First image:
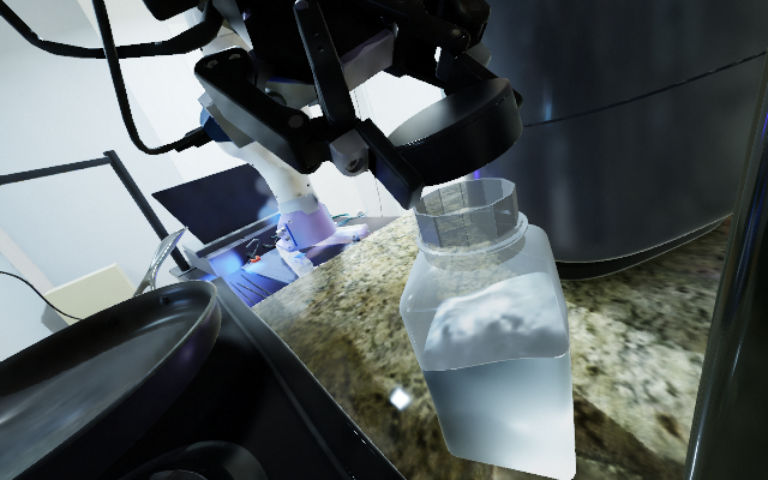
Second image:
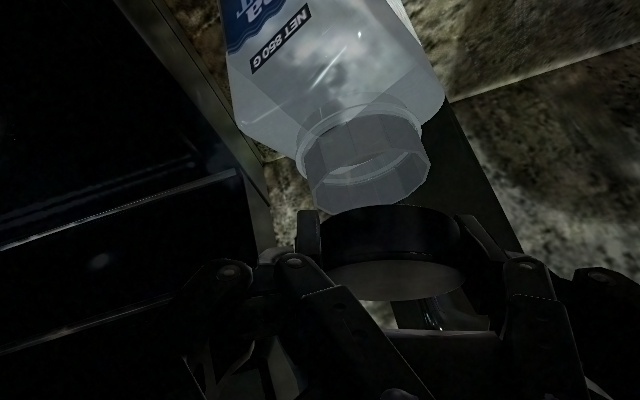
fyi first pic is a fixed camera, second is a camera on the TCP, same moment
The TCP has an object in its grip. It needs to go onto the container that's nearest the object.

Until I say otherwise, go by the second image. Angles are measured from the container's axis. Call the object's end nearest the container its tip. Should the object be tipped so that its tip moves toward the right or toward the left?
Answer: Its tip should move toward the left.
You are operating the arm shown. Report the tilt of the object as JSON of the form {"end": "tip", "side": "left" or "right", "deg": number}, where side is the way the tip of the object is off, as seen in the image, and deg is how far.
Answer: {"end": "tip", "side": "right", "deg": 14.0}
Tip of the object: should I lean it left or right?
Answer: Left.
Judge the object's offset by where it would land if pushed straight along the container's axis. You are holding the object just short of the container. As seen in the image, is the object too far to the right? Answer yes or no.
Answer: No
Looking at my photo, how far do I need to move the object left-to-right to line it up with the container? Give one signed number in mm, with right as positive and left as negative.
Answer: +1 mm
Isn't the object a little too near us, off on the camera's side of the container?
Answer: No
